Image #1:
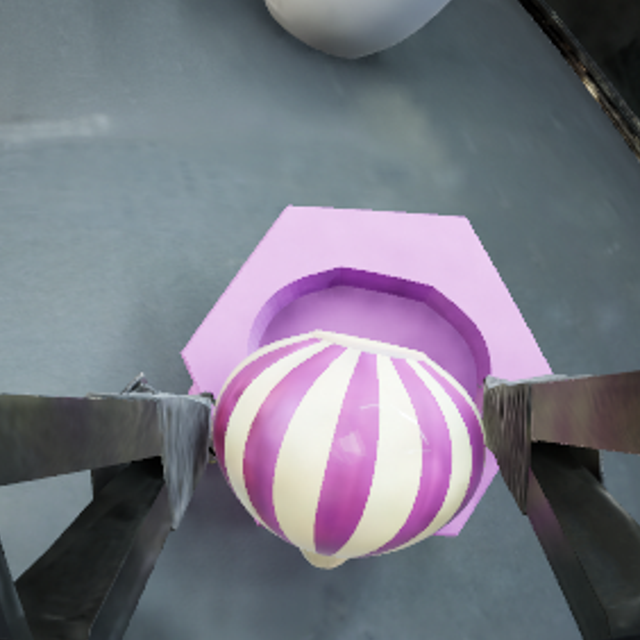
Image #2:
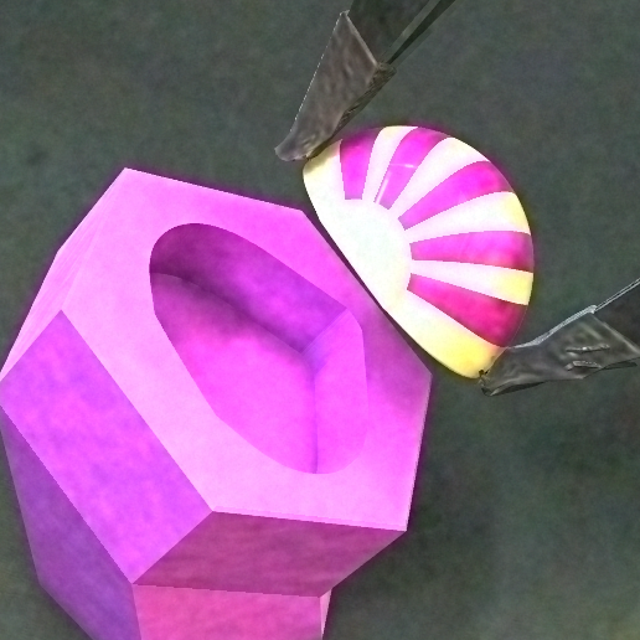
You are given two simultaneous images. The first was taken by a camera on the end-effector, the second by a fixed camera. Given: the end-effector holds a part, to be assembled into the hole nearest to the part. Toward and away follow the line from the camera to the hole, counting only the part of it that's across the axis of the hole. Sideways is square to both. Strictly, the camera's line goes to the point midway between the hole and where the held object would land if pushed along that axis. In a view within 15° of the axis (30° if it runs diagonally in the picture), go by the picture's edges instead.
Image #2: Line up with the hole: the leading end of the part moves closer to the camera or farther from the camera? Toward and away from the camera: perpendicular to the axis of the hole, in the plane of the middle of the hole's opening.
Closer
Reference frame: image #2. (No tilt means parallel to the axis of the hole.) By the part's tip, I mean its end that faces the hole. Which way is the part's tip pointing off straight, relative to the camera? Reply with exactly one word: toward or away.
toward
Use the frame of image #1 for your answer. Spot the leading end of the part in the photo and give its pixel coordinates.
(348, 440)
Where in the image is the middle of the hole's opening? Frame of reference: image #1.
(368, 365)
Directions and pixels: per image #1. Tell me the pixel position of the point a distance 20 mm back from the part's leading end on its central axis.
(347, 469)
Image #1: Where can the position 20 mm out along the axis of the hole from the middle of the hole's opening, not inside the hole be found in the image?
(372, 352)
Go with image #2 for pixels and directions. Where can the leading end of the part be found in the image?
(390, 272)
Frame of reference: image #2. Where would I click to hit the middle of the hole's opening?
(263, 343)
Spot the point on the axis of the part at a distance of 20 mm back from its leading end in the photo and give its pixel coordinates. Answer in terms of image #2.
(464, 208)
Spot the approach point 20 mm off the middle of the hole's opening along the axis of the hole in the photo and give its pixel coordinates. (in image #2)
(320, 287)
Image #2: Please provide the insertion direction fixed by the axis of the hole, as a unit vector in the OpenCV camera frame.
[-0.53, 0.54, 0.65]
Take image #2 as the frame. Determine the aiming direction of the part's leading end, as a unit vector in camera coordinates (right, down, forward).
[-0.68, 0.61, 0.41]
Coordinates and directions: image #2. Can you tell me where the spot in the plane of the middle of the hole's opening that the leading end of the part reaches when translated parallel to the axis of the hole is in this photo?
(327, 332)
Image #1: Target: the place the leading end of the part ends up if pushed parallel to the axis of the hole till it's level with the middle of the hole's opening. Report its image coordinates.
(347, 443)
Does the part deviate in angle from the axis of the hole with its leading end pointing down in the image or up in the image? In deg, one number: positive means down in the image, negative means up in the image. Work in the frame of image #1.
-17
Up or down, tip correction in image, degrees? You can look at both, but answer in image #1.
Down 17°
